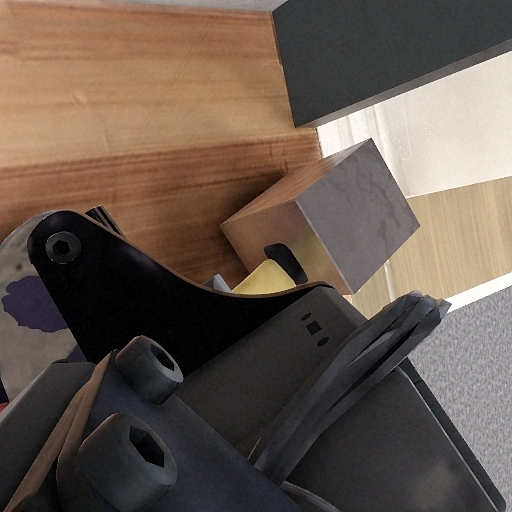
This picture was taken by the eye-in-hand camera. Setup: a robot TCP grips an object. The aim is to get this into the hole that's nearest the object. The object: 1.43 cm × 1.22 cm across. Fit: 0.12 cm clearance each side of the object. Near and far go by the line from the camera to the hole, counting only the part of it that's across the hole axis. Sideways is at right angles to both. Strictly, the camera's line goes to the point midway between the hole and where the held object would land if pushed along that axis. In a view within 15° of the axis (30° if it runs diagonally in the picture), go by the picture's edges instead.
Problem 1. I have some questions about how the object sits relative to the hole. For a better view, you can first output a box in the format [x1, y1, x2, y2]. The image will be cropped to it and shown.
[220, 220, 330, 330]
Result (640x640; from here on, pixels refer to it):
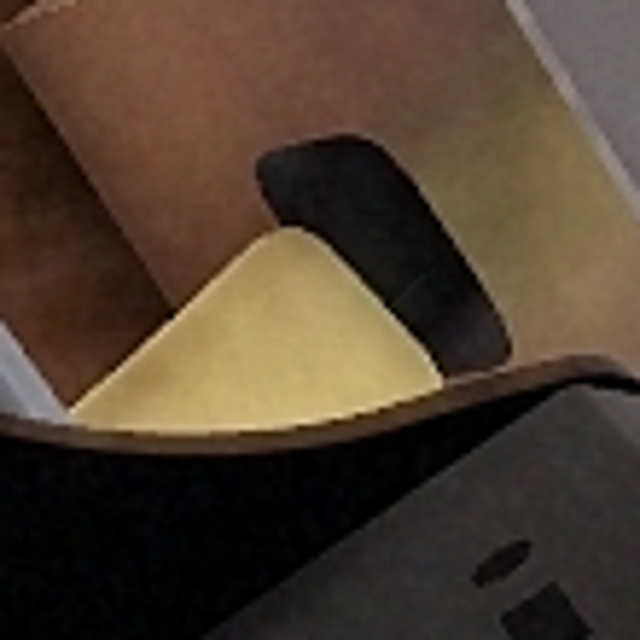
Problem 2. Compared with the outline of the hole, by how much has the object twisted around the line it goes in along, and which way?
Anticlockwise, 20°.
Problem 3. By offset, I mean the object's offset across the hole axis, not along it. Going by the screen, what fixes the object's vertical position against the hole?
Bring it higher
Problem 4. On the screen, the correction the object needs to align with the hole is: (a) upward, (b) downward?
(a) upward
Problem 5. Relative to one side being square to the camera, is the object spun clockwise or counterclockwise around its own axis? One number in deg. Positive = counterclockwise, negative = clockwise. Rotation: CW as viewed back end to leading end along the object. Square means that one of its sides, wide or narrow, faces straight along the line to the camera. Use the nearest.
2
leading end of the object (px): (352, 321)
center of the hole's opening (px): (381, 259)
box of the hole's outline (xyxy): [255, 134, 509, 379]
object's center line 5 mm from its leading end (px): (295, 372)
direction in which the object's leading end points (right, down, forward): [0.67, -0.56, 0.48]
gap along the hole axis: 0.4 cm
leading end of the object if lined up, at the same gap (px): (339, 297)
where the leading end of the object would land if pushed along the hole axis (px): (394, 283)
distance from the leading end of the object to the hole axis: 0.2 cm
